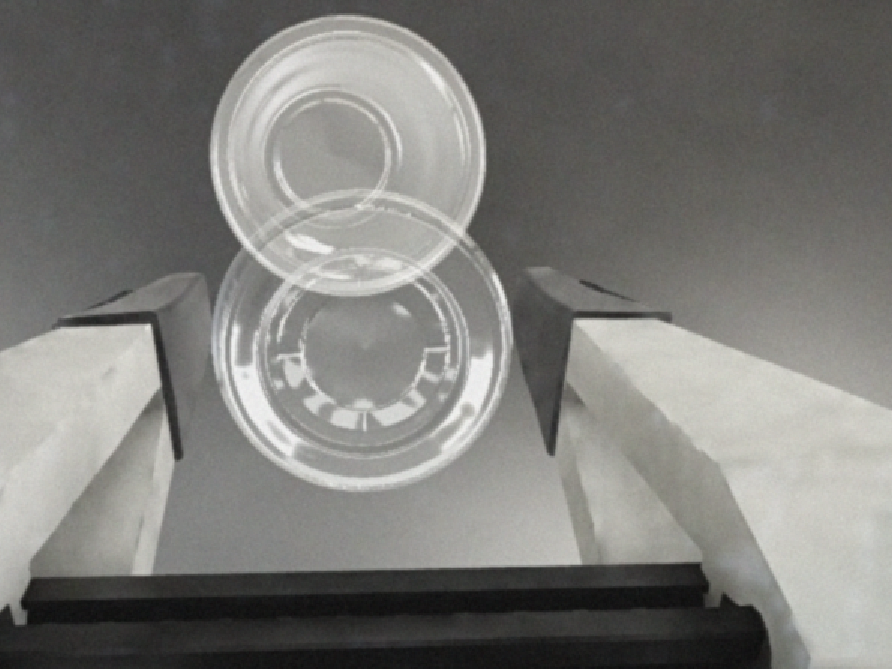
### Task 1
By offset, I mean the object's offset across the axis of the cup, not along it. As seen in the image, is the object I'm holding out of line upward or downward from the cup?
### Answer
downward

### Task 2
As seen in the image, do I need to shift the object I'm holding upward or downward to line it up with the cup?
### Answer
upward

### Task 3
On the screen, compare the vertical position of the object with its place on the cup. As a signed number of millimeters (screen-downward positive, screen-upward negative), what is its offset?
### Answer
+29 mm

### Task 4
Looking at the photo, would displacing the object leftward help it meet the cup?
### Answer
Yes

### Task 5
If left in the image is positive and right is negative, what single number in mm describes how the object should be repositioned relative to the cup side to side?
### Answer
+1 mm

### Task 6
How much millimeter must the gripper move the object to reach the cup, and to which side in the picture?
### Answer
1 mm to the left

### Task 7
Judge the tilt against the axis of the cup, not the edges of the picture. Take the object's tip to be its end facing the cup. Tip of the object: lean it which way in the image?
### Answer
Left
